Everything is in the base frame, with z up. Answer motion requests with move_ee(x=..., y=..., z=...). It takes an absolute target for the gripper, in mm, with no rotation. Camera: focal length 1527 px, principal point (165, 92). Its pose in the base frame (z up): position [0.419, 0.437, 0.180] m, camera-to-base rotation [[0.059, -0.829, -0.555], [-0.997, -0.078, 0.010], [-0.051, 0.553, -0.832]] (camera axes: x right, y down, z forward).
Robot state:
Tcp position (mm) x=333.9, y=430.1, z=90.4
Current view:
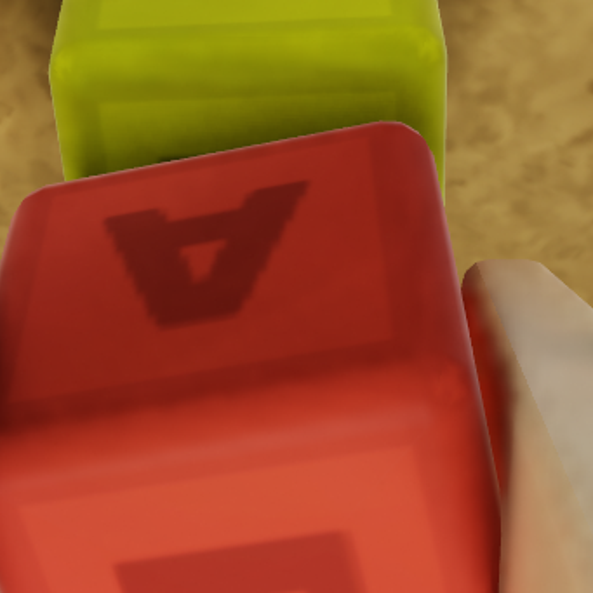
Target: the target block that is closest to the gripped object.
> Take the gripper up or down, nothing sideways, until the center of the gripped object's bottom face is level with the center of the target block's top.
move_ee(x=333.9, y=430.1, z=81.6)
